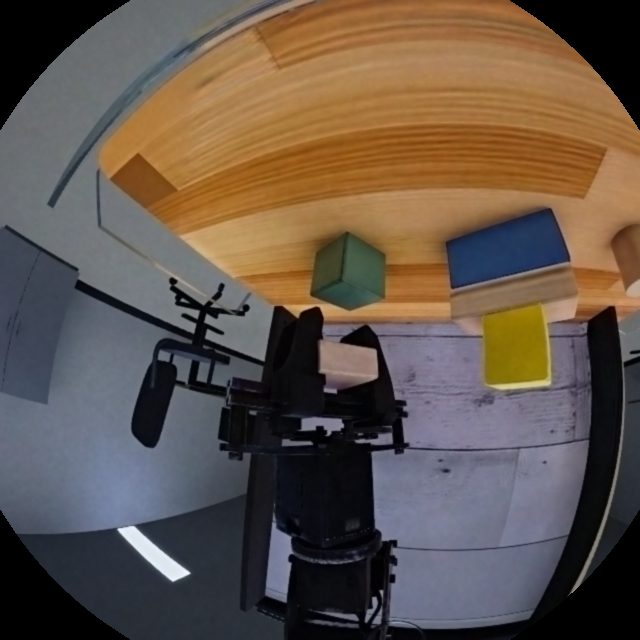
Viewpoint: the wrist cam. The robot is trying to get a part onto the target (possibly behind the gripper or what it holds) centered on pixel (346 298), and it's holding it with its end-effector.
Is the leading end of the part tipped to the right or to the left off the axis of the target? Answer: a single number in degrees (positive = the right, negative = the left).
-7.4

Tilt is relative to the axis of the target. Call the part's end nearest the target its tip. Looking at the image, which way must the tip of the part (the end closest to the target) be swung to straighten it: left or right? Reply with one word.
right

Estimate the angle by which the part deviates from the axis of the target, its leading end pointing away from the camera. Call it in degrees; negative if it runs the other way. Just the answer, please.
9.4

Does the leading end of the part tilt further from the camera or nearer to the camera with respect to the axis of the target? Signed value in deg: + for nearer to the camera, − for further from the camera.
-9.4

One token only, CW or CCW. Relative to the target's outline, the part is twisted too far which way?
CCW

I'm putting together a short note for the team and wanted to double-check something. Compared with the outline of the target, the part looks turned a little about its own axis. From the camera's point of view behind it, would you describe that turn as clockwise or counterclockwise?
Counterclockwise

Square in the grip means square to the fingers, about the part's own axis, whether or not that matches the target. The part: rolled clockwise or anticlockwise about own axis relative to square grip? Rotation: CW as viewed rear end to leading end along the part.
anticlockwise

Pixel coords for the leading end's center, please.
[334, 353]

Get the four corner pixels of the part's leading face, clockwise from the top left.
[296, 358], [319, 337], [377, 348], [346, 365]

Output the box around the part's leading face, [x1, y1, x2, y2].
[296, 337, 377, 365]

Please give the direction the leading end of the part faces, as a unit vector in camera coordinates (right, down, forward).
[0.00, -0.89, 0.46]

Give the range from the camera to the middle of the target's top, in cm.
13.7 cm

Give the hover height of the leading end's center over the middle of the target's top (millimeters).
30.5

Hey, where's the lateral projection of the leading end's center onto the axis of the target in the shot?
[340, 354]

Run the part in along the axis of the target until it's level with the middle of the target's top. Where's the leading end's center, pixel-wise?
[341, 297]
